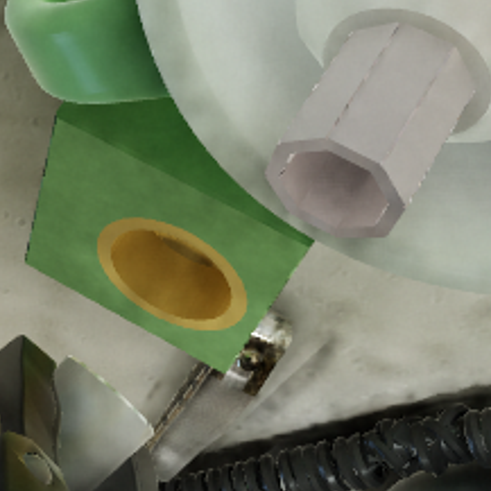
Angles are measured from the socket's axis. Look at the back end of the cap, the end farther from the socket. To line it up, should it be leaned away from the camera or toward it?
Toward it
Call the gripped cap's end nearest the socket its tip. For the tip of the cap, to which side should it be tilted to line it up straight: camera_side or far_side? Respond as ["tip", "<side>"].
["tip", "far_side"]
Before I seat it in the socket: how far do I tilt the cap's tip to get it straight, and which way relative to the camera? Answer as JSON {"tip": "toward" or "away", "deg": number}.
{"tip": "away", "deg": 20.5}
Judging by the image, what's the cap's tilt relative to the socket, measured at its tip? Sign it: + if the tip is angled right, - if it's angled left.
10.9°
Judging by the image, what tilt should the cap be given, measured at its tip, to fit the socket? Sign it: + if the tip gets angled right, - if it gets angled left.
-10.9°
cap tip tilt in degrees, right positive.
10.9
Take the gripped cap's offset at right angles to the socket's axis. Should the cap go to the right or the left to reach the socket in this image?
The left
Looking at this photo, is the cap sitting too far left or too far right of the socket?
It's sitting too far right.
